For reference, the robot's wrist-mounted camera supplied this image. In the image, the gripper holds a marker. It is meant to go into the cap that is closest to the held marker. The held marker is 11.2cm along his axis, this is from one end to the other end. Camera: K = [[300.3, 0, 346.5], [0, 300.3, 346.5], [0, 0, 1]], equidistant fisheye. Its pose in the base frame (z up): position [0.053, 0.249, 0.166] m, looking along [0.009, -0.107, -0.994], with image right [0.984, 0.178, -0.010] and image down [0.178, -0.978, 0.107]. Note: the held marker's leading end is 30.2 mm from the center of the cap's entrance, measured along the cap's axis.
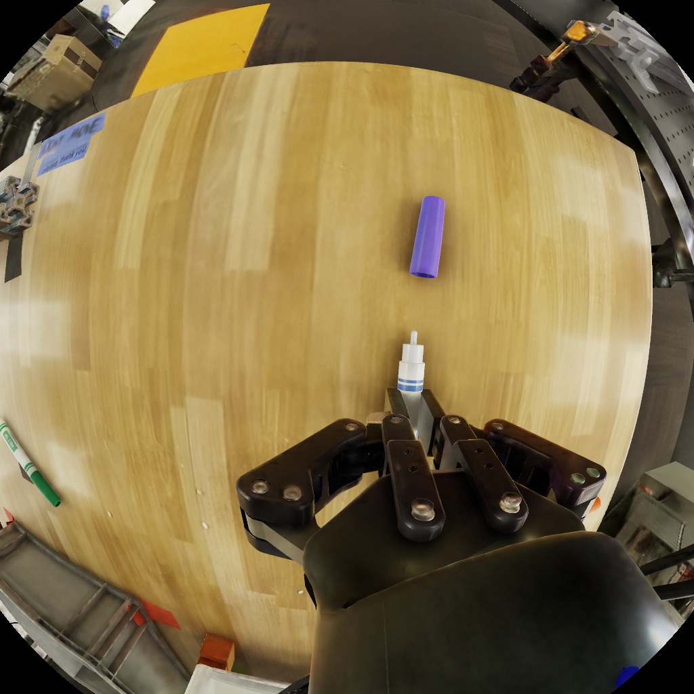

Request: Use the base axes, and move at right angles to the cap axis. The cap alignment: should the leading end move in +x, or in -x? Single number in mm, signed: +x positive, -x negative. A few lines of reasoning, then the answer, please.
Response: Move right ≈ -0.6 mm, along [0.98, 0.00, 0.22]
Move away from the camera ≈ -2.9 mm, along [0.22, 0.00, -0.98]
x: -0.6 × 0.98 + -2.9 × 0.22 = -1.2 mm
Answer: -1.2
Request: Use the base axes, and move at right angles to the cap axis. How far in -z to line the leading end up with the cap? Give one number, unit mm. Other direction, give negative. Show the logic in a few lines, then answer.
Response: Move right ≈ -0.6 mm, along [0.98, 0.00, 0.22]
Move away from the camera ≈ -2.9 mm, along [0.22, 0.00, -0.98]
z: -0.6 × 0.22 + -2.9 × -0.98 = 2.7 mm
Answer: -2.7
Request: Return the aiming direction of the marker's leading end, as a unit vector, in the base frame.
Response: [-0.13, 0.99, -0.03]
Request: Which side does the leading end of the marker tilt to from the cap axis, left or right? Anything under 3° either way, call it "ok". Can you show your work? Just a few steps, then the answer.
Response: Leading end at [414, 330]
30 mm back along its center line: [410, 384]
If it were straight, that would be at [403, 383]
The difference has a component of 7.0 px right
At about 1.79 px/mm, that's 7.0 / 1.79 = 3.9 mm
Its back end leans asin(3.9 / 30) = 7° that way, so its leading end points left
Answer: Left
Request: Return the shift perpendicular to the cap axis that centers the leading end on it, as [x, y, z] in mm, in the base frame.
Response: [-1.2, 0.0, 2.7]
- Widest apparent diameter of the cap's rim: 23 px
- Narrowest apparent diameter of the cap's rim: 4 px
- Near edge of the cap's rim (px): [423, 273]
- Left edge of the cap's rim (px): [411, 273]
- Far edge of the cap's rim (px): [422, 277]
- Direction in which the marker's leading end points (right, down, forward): [0.05, -1.00, -0.08]
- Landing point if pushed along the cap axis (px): [424, 276]
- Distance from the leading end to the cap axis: 2.9 mm
